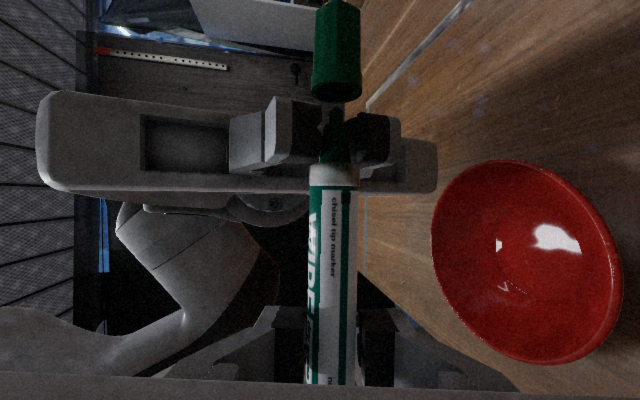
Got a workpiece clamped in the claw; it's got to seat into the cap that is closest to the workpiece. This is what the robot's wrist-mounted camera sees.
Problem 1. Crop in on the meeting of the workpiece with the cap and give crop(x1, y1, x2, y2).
crop(250, 70, 420, 240)
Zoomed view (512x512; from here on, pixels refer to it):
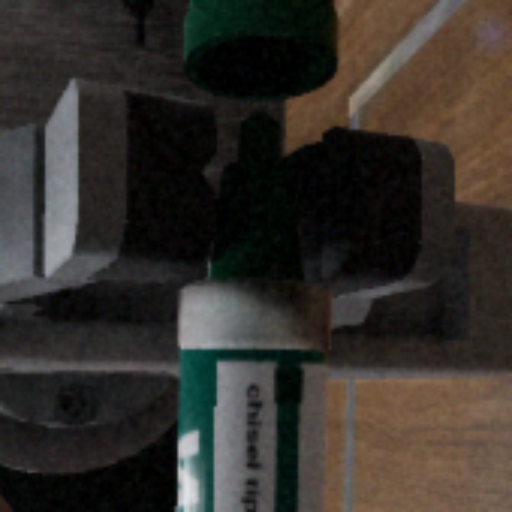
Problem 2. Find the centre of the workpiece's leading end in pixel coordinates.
(259,106)
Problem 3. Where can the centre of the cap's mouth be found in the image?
(260,69)
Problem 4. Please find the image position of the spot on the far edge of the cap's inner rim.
(260,97)
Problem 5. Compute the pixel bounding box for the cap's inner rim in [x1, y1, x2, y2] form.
[195, 36, 326, 96]
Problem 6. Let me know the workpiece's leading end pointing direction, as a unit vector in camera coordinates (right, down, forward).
[0.02, -1.00, -0.02]
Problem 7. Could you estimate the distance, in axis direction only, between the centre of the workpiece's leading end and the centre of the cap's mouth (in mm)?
5.7 mm
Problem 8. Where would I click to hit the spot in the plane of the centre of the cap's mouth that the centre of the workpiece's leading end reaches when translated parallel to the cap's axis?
(260,55)
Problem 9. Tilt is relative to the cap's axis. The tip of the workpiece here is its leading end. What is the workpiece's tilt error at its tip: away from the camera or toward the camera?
The tip is off by 2° toward the camera.
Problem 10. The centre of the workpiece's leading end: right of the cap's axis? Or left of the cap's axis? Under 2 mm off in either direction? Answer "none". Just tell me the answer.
none
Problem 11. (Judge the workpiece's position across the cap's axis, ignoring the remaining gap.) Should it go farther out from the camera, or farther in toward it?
Farther out from the camera, 3.3 mm.
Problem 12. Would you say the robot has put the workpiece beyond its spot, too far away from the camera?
No
